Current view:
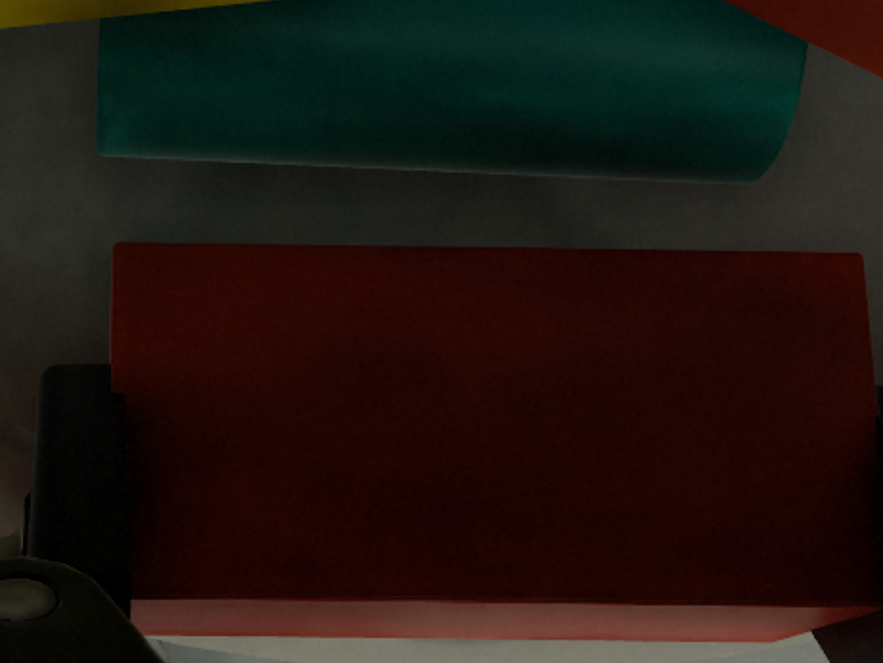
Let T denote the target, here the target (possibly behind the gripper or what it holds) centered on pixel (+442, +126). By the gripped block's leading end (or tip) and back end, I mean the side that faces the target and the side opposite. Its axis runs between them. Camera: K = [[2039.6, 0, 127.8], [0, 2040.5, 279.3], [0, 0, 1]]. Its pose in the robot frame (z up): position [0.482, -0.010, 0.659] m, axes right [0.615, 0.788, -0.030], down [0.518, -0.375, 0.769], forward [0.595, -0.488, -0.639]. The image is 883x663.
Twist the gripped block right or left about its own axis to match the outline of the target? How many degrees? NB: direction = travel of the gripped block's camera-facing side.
0 degrees
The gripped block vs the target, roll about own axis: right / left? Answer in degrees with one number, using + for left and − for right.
0
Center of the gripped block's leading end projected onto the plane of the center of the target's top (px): (448, 197)
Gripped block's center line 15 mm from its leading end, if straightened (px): (471, 435)
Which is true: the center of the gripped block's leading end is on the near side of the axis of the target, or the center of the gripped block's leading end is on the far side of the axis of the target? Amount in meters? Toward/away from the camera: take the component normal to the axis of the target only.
0.0091 m to the far side
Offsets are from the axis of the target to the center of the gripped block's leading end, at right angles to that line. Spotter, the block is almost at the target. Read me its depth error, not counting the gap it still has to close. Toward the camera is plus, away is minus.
-9.1 mm
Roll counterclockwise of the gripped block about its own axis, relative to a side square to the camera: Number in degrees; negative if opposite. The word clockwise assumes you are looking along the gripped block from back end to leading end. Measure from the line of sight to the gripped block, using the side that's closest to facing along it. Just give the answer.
-10
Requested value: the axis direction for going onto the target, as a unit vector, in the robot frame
[0.00, 0.00, -1.00]
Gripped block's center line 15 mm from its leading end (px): (463, 465)
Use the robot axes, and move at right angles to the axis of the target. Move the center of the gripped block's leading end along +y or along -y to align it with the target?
+y
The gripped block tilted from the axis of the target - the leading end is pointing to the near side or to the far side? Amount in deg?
24 degrees to the near side
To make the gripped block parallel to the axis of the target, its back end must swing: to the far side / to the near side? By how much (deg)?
24 degrees to the near side
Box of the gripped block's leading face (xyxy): [109, 239, 865, 337]
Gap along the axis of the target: 0.0110 m
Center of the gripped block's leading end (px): (457, 292)
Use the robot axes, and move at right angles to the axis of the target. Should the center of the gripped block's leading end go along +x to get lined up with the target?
No
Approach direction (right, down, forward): [0.03, -0.77, 0.64]
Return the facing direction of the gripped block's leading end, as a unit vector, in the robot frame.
[-0.34, 0.24, -0.91]
